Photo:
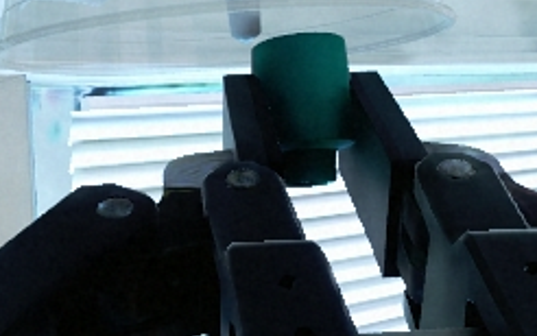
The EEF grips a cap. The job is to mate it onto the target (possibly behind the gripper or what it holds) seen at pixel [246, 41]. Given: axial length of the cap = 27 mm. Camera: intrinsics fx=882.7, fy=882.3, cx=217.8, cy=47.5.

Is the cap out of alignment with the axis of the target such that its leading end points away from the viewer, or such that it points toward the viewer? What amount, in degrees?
9° away

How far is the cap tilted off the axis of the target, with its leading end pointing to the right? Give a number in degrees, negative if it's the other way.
1

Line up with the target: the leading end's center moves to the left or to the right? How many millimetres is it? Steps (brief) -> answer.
Leading end at (297, 43), target at (246, 41)
Gap along the axis ≈ 1.5 mm
Pushed straight on, it lands at (296, 36)
Its miss has a component of 50.4 px to the right
Scale that way ≈ 5.14 px/mm
Offset = 50.4 / 5.14 = 9.8 mm
Final answer: 9.8 mm left
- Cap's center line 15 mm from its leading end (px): (303, 119)
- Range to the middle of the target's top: 17.3 cm
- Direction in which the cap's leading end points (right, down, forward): [-0.05, -0.96, 0.27]
